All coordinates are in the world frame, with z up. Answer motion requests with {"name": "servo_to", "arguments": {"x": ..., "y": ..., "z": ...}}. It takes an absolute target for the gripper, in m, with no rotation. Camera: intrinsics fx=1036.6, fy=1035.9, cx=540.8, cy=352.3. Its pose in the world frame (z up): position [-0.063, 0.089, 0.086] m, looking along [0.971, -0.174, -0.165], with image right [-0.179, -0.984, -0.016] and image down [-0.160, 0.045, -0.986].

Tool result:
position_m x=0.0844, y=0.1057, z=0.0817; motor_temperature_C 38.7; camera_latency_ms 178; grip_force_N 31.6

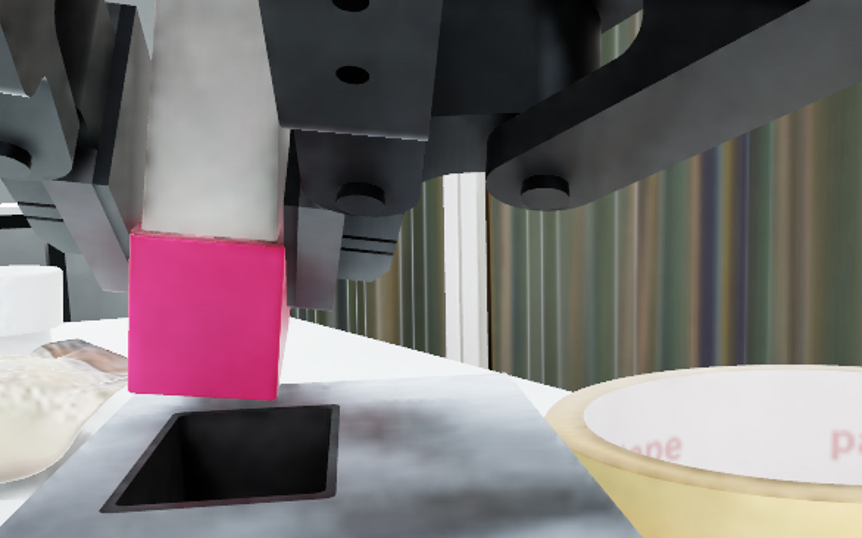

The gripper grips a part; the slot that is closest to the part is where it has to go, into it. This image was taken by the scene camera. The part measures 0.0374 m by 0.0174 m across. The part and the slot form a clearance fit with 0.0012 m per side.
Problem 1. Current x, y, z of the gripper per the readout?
x=0.0844, y=0.1057, z=0.0817
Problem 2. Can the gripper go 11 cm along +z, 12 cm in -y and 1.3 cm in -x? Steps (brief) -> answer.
Now at x=0.0844, y=0.1057, z=0.0817
Move by x=-0.0130, y=-0.1200, z=0.1100
x: 0.0844 - 0.0130 = 0.0714
y: 0.1057 - 0.1200 = -0.0143
z: 0.0817 + 0.1100 = 0.1917
Answer: {"name": "servo_to", "arguments": {"x": 0.0714, "y": -0.0143, "z": 0.1917}}
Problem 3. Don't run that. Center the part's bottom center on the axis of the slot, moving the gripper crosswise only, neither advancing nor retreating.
{"name": "servo_to", "arguments": {"x": 0.0583, "y": 0.1005, "z": 0.0817}}
